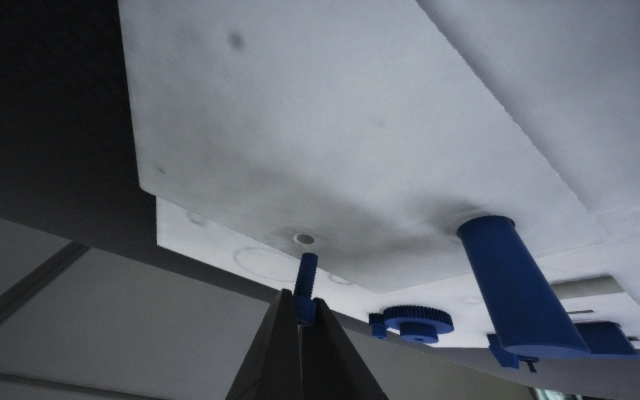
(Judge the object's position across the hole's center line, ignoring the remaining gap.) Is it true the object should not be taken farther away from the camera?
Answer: Yes
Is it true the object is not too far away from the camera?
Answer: No
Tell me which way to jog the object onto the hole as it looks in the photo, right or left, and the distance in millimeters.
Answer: Left, 4.3 millimeters
